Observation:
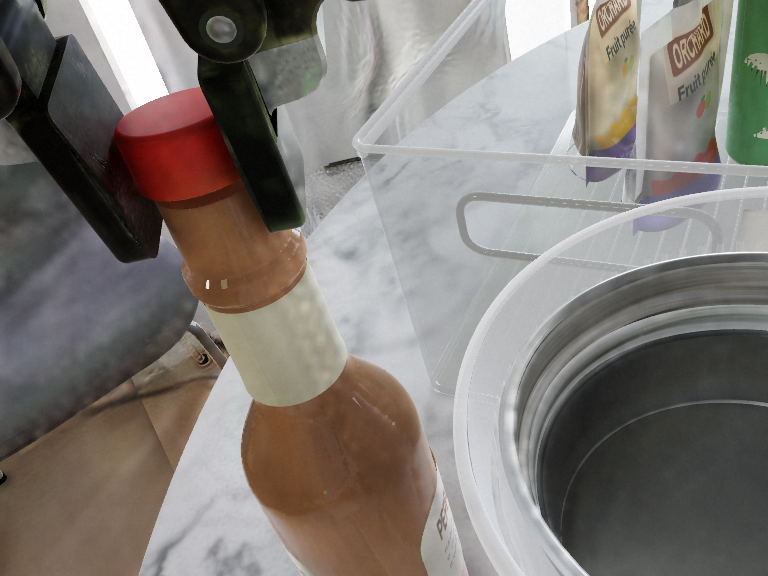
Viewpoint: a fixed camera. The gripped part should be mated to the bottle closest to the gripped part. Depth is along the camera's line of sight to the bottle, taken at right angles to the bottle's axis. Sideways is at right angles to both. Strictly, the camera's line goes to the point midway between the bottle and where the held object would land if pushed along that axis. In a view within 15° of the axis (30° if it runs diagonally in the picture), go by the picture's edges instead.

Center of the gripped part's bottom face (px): (201,169)
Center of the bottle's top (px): (207,174)
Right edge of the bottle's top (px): (262,153)
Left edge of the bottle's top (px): (151,196)
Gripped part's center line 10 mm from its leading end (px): (183,120)
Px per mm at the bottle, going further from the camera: 2.4
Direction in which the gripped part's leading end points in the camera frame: [0.19, 0.81, 0.56]
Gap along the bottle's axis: 1 mm
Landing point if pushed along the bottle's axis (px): (204,175)

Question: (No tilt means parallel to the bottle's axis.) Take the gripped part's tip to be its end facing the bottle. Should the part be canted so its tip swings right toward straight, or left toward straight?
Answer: Right

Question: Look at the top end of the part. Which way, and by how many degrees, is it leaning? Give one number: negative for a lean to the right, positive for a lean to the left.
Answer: -3°

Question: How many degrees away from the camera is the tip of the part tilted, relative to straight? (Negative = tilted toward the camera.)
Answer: -5°

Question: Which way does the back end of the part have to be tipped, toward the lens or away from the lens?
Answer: Toward the lens
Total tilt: 6 degrees
